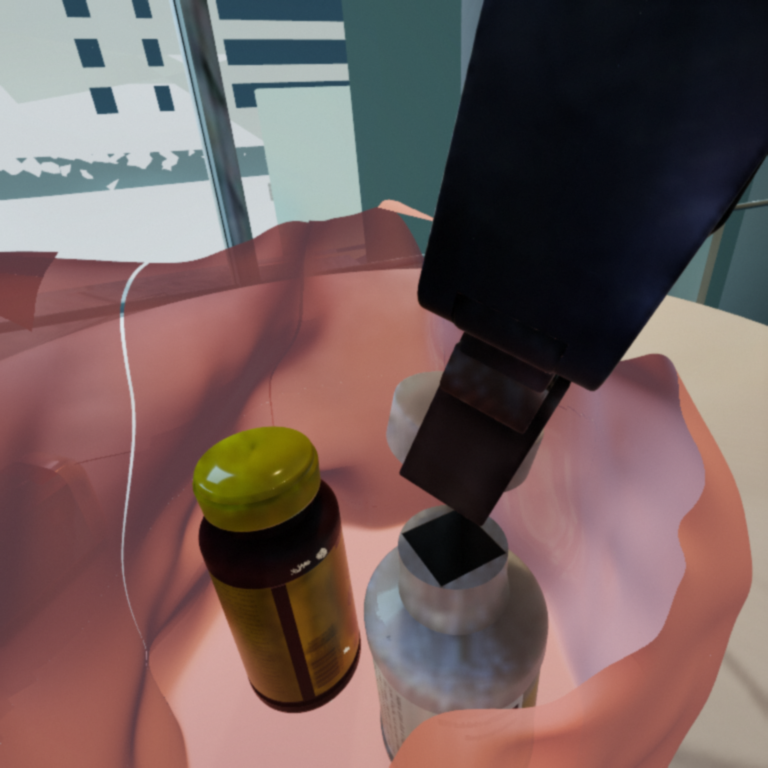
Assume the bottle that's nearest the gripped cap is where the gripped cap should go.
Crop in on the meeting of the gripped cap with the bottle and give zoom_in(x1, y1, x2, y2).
zoom_in(270, 410, 550, 690)
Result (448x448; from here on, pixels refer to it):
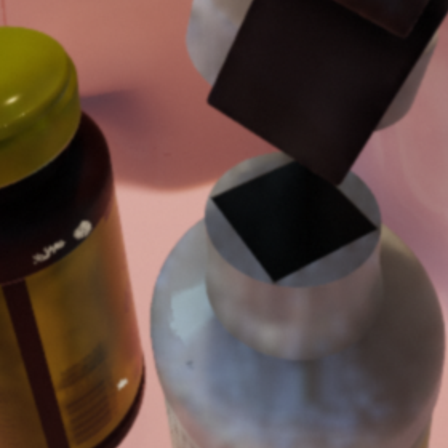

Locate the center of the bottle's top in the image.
(291, 212)

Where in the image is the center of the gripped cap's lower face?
(299, 55)

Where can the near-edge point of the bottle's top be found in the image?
(291, 288)

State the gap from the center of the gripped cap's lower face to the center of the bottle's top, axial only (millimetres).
27 mm

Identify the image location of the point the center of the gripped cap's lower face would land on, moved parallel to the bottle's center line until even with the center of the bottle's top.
(301, 176)

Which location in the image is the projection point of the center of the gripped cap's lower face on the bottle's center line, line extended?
(289, 87)

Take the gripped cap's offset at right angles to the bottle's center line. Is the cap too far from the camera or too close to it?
Too far from the camera, by 9 mm.

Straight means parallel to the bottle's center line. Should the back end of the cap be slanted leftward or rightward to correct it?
It should be slanted leftward.

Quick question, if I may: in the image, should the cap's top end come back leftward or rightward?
It should come back 14° leftward.
